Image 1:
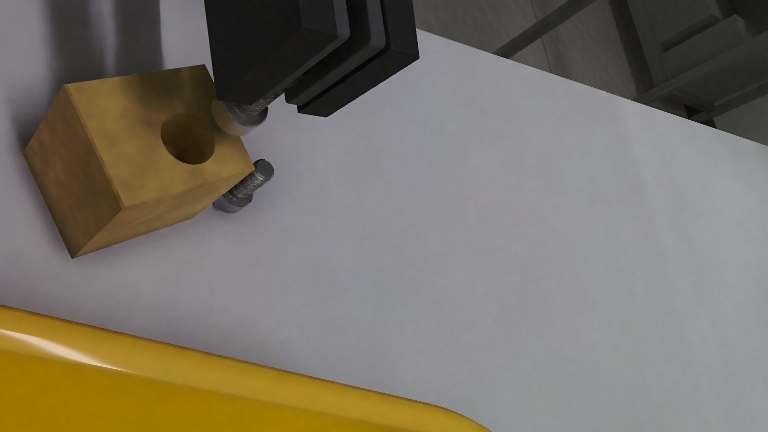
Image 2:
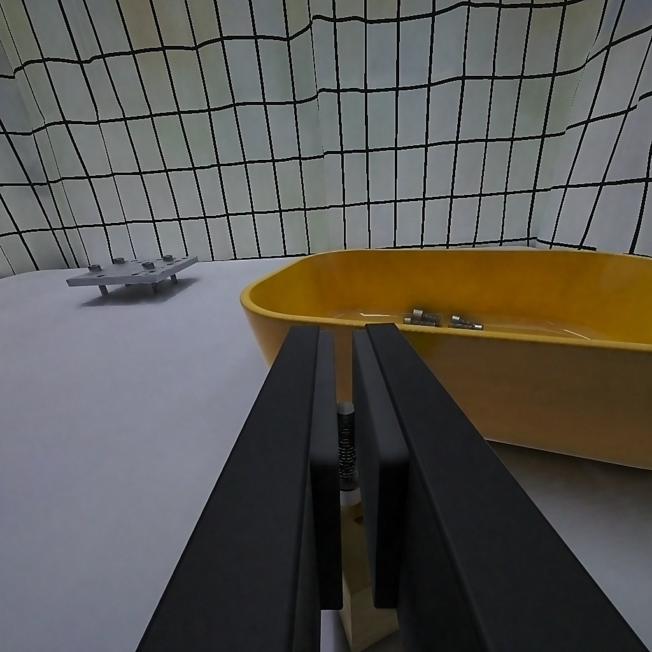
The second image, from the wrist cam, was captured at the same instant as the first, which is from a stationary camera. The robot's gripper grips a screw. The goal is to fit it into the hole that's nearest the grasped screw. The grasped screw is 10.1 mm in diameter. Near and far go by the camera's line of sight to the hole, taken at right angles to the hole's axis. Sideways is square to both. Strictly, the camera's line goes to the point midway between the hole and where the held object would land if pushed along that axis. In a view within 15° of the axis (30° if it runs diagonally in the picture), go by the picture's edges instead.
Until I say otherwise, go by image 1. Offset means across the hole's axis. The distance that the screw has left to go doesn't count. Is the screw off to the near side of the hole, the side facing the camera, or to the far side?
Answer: far
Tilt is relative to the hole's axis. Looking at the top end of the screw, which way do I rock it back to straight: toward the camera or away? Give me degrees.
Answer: Away from the camera, 4°
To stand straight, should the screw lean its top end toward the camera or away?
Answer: away
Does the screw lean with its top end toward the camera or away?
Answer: toward
